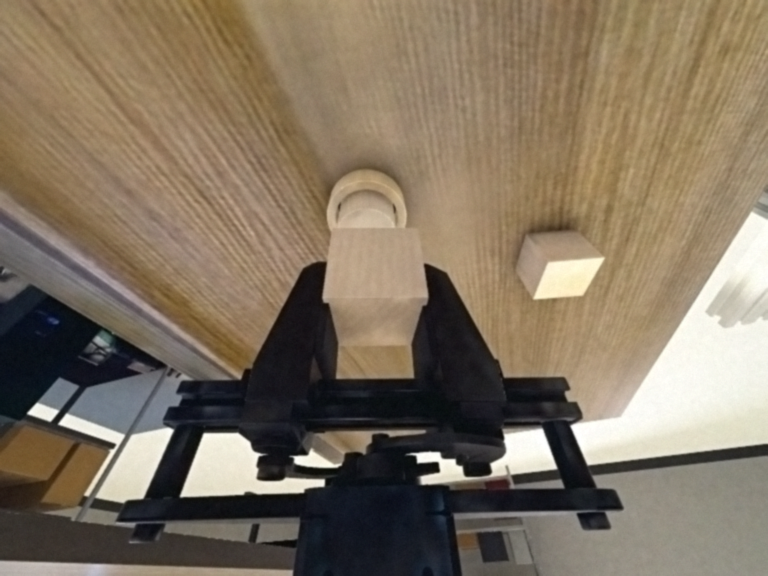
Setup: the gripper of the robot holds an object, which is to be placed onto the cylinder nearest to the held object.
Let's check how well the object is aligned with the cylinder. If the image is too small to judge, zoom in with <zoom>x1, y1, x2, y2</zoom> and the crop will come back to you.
<zoom>250, 100, 520, 370</zoom>
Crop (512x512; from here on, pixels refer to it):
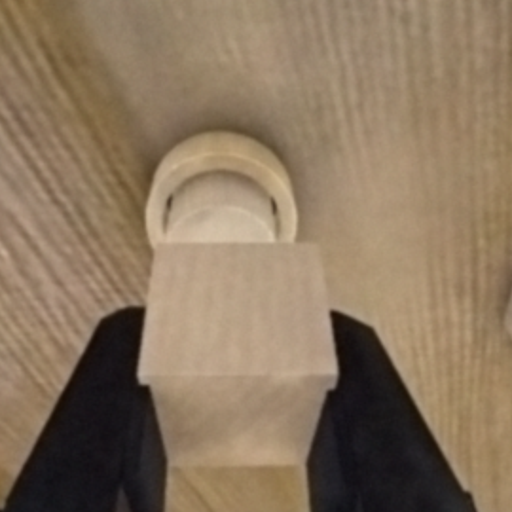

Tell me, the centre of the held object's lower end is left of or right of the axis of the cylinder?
right

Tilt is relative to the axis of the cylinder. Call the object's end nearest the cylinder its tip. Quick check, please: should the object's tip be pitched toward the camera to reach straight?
No

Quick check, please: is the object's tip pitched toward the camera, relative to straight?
Yes

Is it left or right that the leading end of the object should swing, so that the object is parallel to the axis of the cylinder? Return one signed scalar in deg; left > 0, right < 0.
0

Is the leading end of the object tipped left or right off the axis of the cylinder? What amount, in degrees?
0°

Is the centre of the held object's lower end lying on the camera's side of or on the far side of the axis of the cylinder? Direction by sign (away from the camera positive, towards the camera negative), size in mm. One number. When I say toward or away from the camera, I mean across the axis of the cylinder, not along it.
-9.9
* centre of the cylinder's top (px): (221, 258)
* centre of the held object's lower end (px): (237, 299)
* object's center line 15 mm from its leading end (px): (238, 358)
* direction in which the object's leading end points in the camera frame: [-0.02, -0.79, 0.61]
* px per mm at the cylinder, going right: 3.9
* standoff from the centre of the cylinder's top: 30.3 mm
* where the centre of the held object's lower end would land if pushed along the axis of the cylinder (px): (236, 224)
